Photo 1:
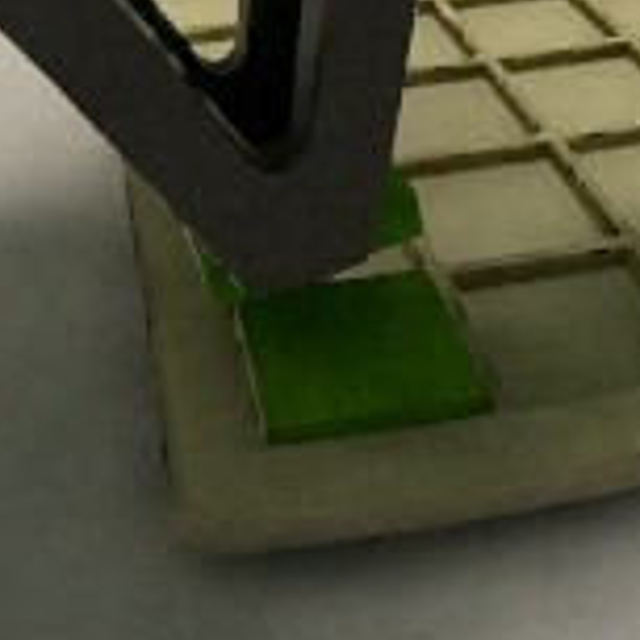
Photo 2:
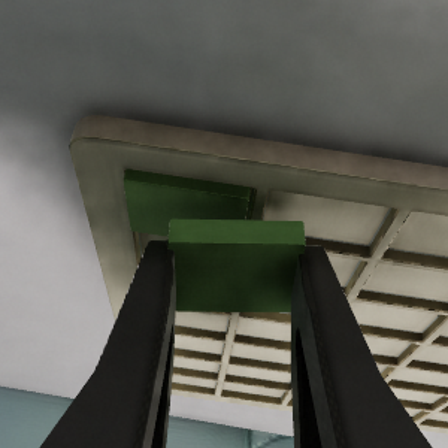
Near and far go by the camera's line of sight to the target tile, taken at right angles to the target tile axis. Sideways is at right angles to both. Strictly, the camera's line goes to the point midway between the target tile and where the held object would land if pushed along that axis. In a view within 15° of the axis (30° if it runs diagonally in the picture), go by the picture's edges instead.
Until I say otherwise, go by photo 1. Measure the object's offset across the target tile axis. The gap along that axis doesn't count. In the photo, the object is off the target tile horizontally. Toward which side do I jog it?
The right side

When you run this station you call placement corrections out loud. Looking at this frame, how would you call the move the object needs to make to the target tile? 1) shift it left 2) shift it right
2

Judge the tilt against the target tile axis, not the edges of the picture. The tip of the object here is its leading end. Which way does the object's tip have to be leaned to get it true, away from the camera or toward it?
Away

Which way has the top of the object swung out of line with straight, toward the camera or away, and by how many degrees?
Away from the camera, 4°

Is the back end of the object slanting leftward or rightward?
It slants leftward.

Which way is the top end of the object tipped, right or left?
It's tipped left.

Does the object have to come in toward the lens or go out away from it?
in

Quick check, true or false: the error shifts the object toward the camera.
False

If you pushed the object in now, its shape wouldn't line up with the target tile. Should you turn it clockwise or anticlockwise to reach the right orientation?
Turn it clockwise.

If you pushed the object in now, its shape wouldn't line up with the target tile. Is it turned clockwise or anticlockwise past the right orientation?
It's turned anticlockwise past it.

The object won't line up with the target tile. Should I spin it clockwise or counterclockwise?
Spin it 3° clockwise.
